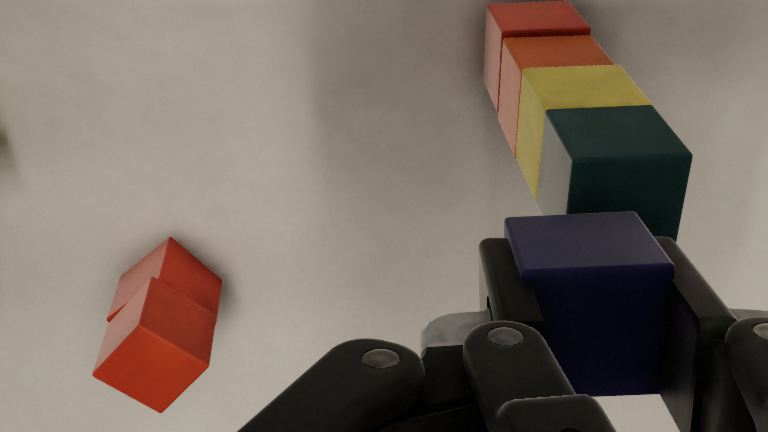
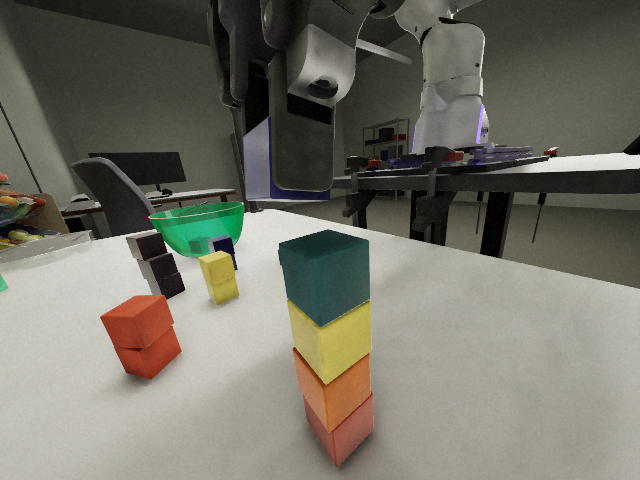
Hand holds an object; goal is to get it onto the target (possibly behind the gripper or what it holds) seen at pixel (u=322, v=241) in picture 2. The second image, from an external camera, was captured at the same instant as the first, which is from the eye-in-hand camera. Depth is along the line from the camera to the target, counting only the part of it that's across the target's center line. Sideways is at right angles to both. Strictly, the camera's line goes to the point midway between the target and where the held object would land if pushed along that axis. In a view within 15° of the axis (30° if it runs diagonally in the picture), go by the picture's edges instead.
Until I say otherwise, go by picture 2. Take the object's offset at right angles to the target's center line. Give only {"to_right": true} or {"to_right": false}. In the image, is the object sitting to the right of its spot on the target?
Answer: {"to_right": false}
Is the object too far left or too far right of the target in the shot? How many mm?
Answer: Left, 11.9 mm
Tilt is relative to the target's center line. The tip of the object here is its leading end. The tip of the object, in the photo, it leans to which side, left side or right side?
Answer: left
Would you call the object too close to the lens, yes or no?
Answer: No
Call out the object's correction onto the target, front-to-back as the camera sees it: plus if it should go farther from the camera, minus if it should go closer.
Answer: -11.5 mm
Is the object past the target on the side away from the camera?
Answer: Yes
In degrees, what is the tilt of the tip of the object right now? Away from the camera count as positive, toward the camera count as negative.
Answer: -9°
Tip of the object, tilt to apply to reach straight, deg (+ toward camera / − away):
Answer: -9°
